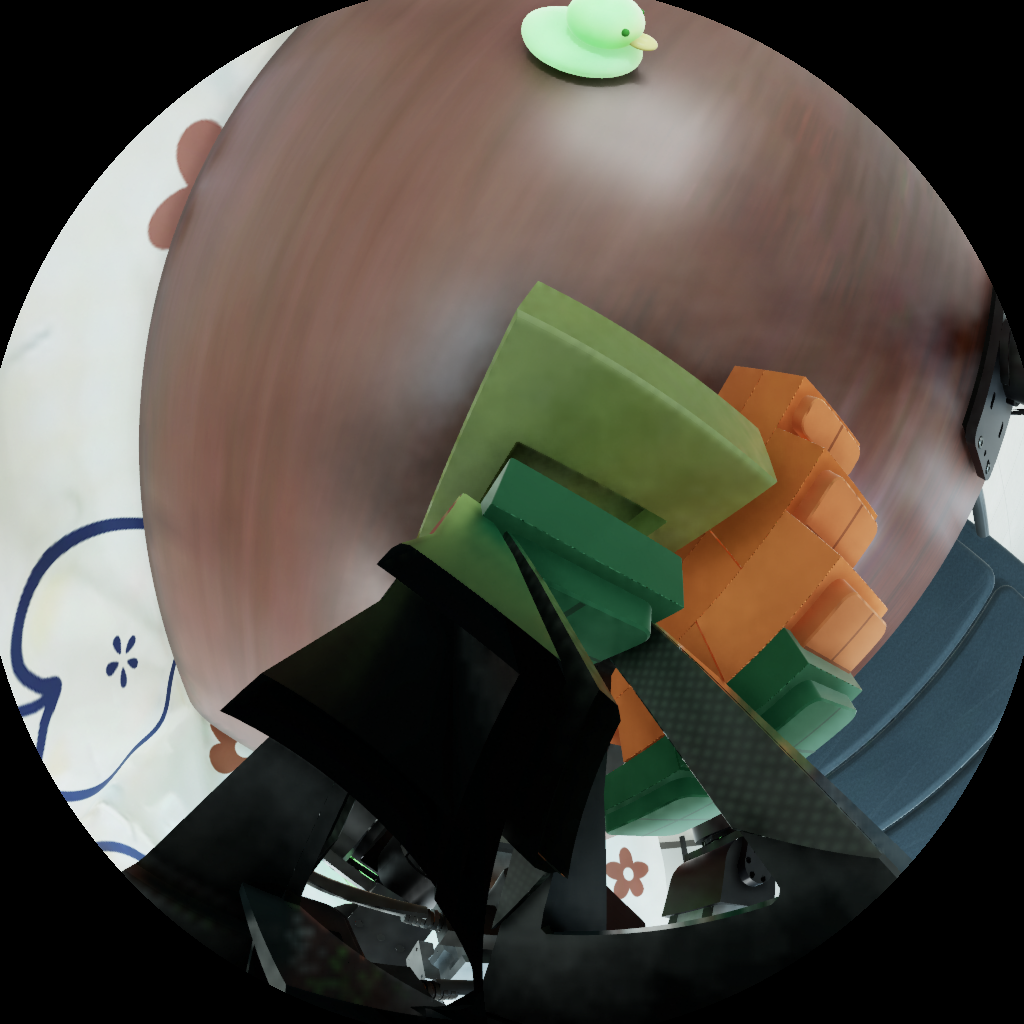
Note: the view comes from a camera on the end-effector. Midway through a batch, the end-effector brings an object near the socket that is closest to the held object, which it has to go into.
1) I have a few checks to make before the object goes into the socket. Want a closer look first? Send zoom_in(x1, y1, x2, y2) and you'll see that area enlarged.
zoom_in(410, 310, 870, 770)
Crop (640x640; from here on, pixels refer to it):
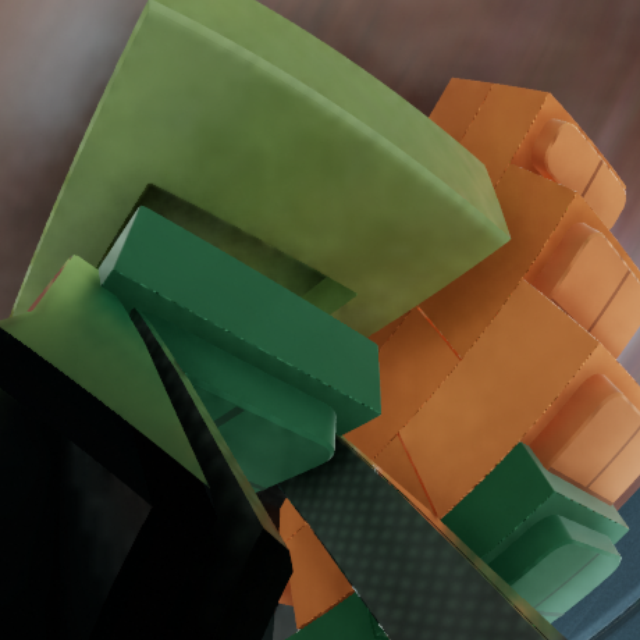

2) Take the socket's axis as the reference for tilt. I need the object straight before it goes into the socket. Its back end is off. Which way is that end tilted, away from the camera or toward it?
Toward the camera.

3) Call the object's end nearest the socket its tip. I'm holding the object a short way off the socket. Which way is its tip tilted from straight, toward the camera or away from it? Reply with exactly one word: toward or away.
away

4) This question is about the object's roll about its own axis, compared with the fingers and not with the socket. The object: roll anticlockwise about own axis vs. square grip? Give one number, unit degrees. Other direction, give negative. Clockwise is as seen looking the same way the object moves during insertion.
+9.2

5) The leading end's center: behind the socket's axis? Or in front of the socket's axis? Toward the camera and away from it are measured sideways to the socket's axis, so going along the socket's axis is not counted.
in front
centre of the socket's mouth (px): (202, 301)
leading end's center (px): (196, 350)
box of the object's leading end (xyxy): [46, 203, 379, 439]
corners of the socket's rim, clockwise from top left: (148, 182), (358, 294), (236, 379), (72, 306)
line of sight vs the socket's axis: 53.4 degrees
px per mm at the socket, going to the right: 6.3
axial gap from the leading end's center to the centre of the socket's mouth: 15.7 mm
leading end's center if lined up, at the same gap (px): (183, 388)
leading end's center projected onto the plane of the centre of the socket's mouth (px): (216, 257)
